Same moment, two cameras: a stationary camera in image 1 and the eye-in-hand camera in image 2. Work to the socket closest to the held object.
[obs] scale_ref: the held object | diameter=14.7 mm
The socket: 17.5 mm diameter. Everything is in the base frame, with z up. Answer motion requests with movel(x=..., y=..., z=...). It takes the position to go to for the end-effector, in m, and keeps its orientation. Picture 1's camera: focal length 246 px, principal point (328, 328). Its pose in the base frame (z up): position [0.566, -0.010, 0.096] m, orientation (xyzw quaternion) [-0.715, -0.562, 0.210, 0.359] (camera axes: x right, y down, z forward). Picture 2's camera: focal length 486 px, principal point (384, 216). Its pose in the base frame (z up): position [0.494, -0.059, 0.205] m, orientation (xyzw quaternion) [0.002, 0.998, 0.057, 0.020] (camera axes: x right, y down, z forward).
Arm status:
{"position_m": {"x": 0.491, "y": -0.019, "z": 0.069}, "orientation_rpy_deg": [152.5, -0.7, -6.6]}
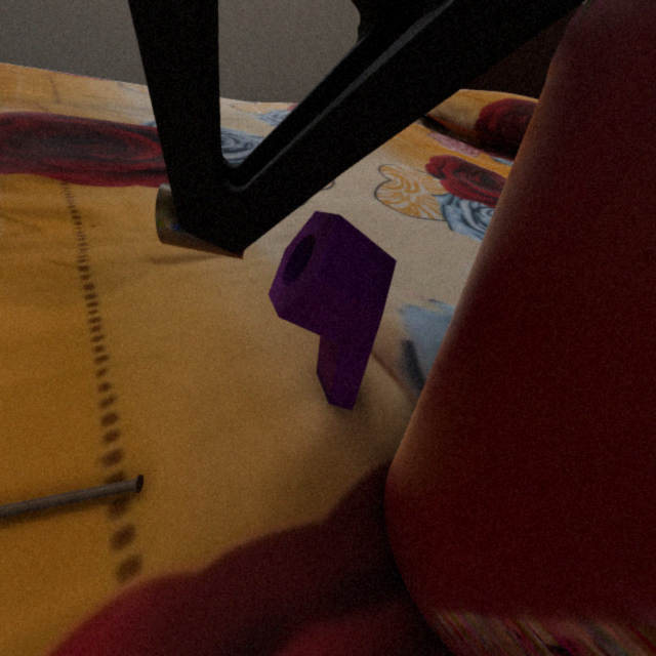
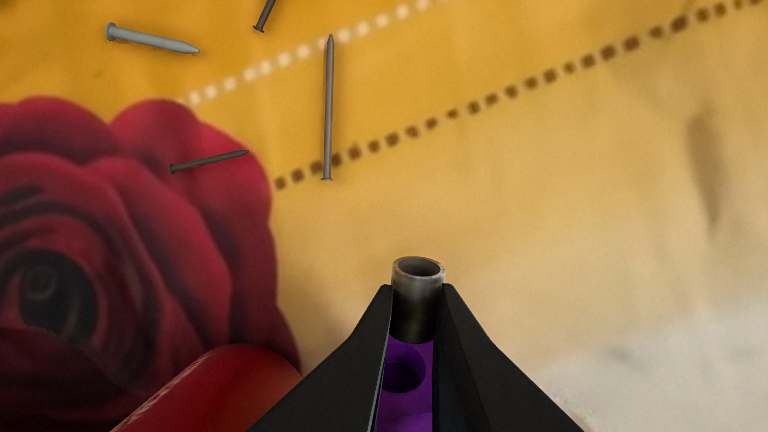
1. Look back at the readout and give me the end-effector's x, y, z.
{"x": 0.491, "y": -0.019, "z": 0.069}
